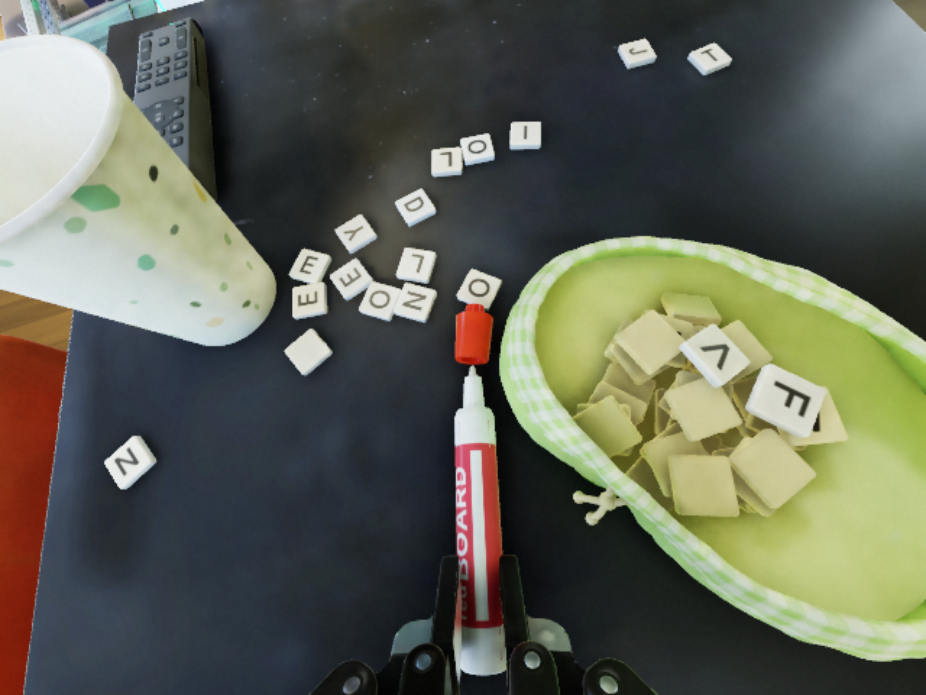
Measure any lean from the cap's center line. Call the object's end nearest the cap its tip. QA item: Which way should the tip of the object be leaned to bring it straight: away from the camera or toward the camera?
The tip should be leaned 6° toward the camera.
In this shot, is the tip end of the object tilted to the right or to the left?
It's tilted to the left.
